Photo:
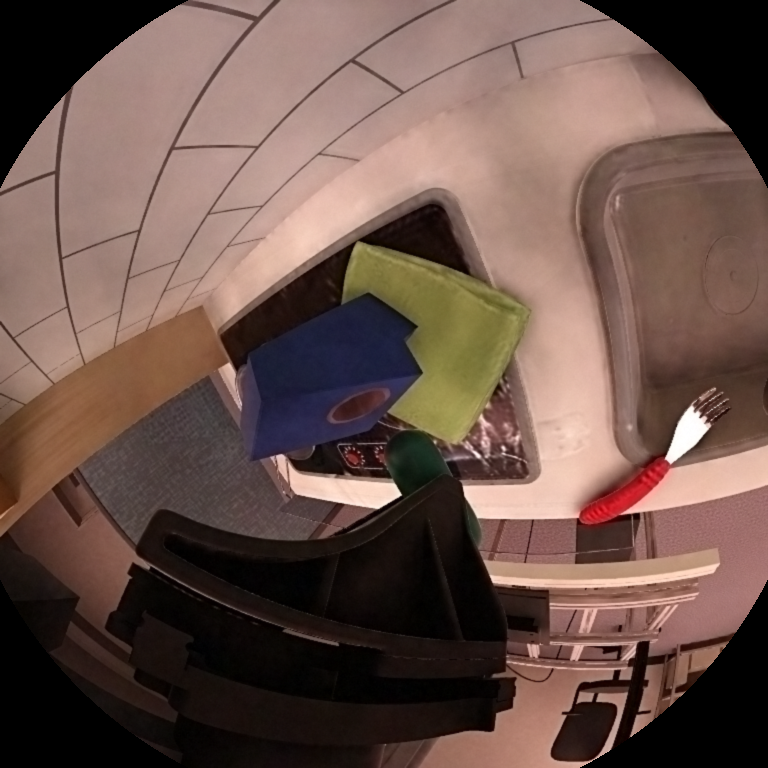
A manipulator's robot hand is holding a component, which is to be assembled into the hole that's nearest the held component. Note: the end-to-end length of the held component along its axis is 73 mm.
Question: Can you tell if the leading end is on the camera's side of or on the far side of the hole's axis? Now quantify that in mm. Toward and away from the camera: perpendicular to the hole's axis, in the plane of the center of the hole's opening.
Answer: 13.4 mm to the far side

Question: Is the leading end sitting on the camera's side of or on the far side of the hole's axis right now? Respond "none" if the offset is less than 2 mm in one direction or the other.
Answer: far side

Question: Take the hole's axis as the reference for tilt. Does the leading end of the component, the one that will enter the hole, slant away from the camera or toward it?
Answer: toward

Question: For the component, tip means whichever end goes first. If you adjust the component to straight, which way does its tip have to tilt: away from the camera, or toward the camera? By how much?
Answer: Away from the camera, 3 degrees

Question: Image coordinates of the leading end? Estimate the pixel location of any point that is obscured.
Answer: [397, 432]

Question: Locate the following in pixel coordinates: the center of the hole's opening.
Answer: [359, 406]

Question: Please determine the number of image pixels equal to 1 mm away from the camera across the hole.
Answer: 0.7

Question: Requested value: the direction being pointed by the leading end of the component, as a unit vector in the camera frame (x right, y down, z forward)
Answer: [-0.46, -0.83, 0.32]

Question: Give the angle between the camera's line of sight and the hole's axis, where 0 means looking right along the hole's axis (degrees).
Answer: 70

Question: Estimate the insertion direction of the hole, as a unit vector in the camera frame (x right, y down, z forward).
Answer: [-0.43, -0.83, 0.36]

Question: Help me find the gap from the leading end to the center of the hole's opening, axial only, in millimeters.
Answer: 16.5

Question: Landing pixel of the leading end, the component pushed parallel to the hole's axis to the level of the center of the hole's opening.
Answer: [383, 404]

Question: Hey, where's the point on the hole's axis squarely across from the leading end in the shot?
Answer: [373, 437]

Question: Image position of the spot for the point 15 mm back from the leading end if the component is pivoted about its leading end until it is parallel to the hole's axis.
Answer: [411, 459]
